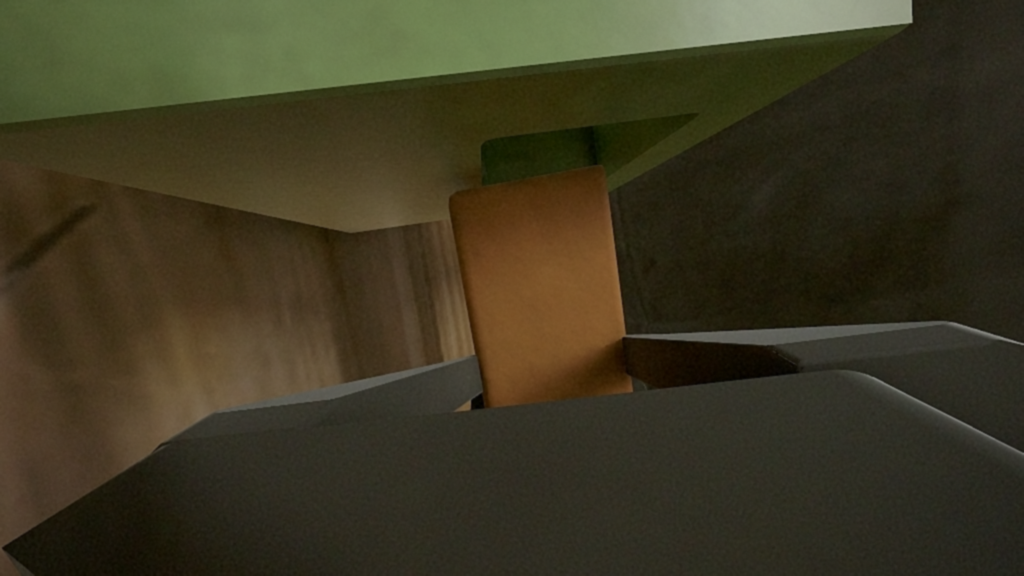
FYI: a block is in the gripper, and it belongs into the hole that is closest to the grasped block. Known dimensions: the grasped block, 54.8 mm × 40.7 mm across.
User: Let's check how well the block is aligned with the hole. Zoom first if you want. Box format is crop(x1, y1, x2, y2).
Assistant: crop(410, 30, 920, 540)
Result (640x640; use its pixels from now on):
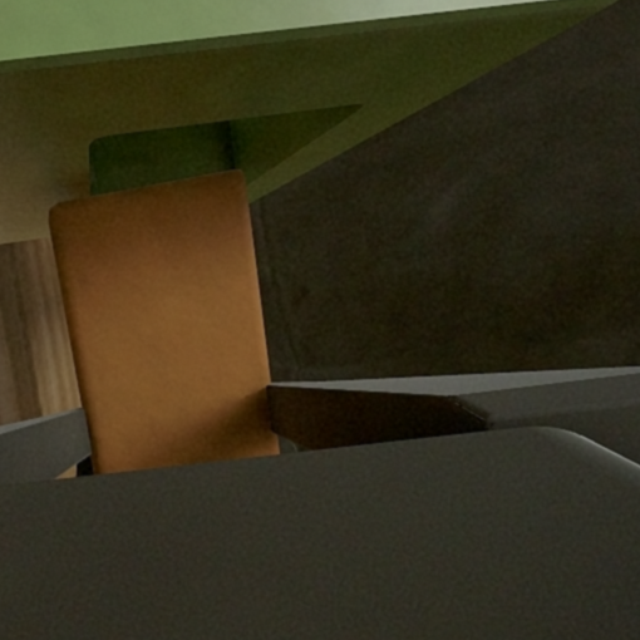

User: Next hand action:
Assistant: Twist the block 10 deg clockwise, as seen from its rear end. Shift the block 10.9 mm right and 11.8 mm to the near side. Then push it straight in.

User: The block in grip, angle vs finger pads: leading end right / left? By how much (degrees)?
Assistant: 0 deg

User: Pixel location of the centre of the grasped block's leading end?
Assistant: x=147, y=204

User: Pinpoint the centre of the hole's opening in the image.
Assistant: x=188, y=173

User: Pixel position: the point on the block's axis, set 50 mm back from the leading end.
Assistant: x=175, y=388

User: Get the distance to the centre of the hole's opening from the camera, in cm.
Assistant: 10.1 cm

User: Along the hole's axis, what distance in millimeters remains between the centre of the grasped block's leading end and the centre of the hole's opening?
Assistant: 3.1 mm

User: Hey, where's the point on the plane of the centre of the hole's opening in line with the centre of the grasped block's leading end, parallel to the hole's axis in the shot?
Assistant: x=145, y=192
